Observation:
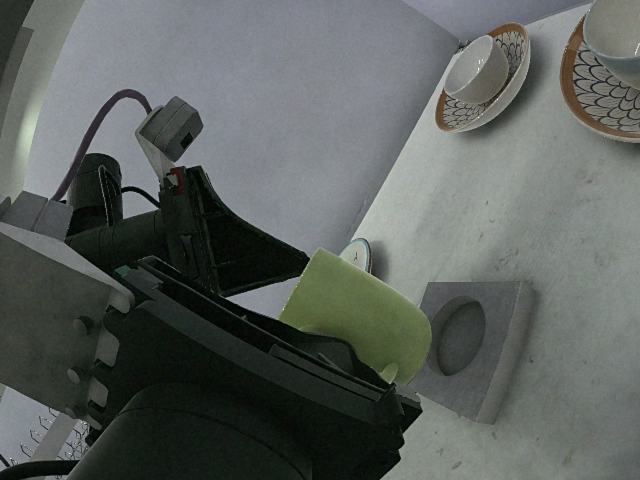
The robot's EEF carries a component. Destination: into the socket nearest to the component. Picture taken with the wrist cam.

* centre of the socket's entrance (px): [452, 335]
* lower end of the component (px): [411, 357]
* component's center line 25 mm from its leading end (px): [383, 343]
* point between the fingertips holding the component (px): [322, 349]
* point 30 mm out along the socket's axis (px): [428, 324]
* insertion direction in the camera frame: [0.88, 0.43, 0.22]
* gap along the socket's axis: 42 mm
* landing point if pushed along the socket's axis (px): [448, 369]
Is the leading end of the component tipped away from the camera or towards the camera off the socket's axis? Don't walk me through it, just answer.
towards
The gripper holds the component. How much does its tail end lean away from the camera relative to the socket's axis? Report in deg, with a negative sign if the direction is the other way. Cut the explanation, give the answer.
15
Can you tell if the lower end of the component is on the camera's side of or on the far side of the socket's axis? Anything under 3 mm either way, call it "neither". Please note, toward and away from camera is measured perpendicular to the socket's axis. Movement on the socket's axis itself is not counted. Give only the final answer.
camera's side
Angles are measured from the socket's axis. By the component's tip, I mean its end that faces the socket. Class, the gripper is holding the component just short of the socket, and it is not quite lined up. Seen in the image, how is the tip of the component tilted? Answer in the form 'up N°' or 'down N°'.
down 5°
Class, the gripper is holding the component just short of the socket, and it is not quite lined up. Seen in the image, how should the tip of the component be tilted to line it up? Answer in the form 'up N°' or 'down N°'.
up 5°
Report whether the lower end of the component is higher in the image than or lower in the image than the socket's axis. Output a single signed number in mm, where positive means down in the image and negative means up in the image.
29
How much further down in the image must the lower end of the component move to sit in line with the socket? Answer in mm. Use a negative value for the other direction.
-29
